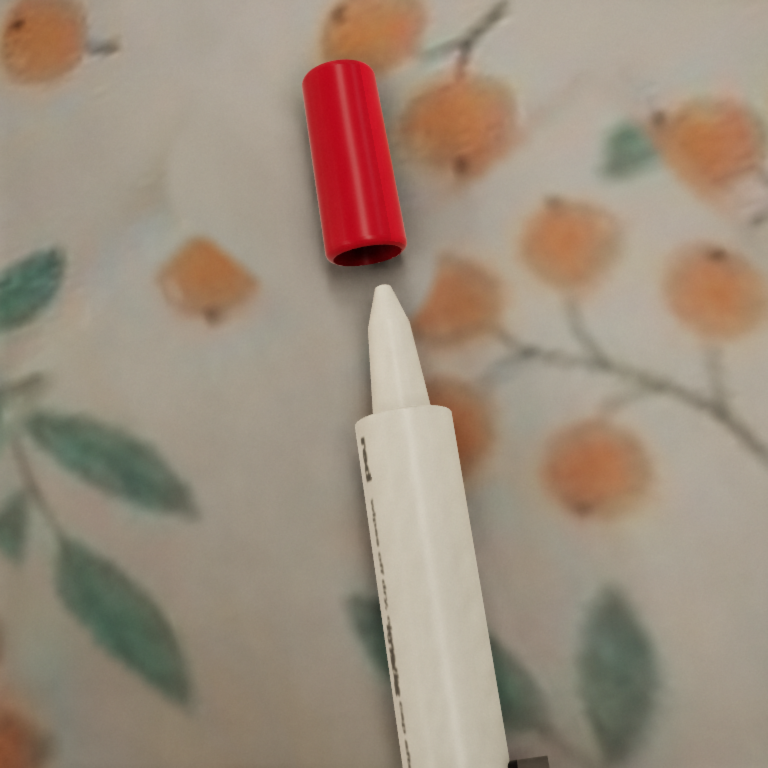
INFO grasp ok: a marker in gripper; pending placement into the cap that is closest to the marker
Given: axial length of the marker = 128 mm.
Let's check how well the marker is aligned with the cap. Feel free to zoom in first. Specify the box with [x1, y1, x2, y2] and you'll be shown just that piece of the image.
[260, 220, 500, 460]
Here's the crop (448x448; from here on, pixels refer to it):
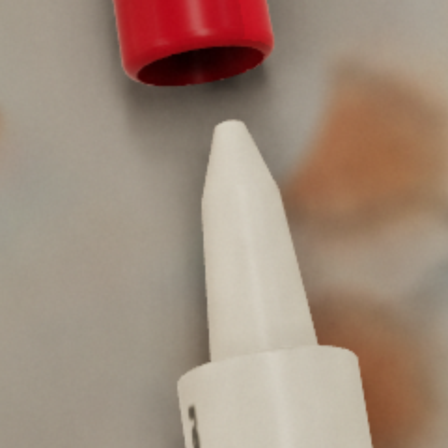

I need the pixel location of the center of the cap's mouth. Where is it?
(200, 66)

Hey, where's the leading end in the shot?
(229, 125)

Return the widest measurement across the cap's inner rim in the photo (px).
129

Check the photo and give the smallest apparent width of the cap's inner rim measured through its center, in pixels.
35

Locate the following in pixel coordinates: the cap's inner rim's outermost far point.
(203, 82)

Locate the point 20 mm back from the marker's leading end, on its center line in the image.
(258, 311)

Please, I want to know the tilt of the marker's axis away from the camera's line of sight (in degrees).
69

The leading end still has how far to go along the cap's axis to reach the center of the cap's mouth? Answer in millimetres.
7.7 mm

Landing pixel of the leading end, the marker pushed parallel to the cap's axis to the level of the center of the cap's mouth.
(217, 52)

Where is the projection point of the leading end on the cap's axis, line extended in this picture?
(212, 137)

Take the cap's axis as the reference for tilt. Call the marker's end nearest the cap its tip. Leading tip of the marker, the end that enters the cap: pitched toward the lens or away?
Away

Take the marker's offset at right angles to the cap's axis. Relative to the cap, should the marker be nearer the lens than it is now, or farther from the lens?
Farther

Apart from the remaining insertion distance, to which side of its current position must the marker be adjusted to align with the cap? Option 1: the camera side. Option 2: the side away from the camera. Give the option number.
2
